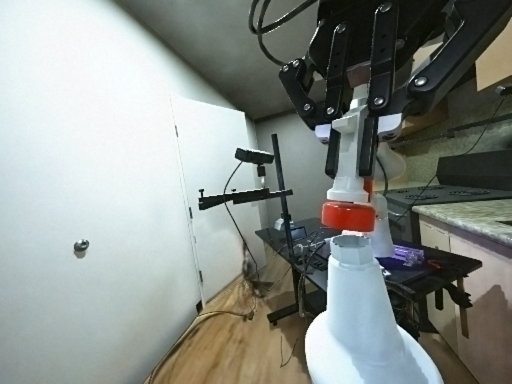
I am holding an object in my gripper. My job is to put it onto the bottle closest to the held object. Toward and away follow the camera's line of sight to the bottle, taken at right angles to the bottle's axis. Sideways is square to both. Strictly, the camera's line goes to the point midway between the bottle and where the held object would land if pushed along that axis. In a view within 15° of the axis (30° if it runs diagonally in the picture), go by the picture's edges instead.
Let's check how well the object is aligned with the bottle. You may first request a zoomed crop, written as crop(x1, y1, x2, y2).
crop(230, 100, 430, 300)
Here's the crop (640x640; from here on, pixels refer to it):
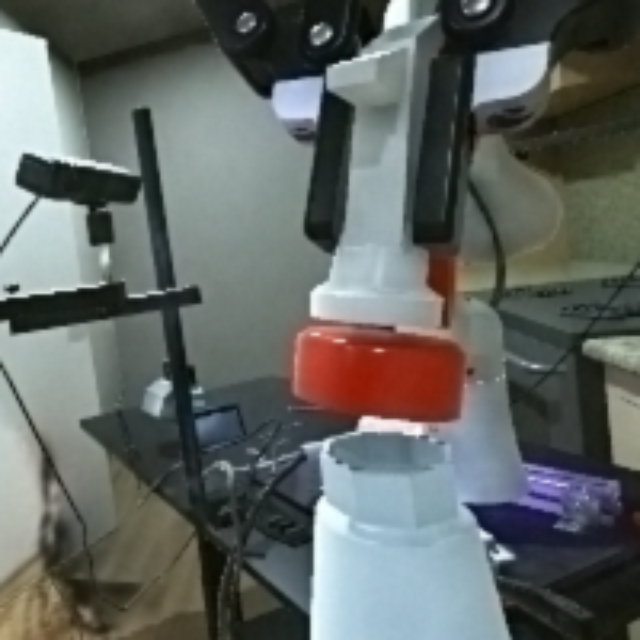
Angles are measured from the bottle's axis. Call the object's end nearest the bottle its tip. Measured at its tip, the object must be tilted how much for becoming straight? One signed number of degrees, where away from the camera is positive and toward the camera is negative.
+6°
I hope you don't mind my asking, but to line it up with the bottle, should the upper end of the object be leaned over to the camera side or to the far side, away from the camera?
Camera side
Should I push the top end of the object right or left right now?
Left
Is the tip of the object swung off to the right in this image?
No.
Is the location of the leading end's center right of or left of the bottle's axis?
Left
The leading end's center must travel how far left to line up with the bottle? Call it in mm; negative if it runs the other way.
-1.3
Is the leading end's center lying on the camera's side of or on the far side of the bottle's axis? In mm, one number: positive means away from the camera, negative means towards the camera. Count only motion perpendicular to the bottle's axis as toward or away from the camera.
-1.3
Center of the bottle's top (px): (384, 450)
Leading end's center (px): (372, 401)
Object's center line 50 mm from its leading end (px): (390, 176)
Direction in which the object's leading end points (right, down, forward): [-0.06, 1.00, 0.05]
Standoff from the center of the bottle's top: 11.7 mm
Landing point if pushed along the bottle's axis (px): (377, 452)
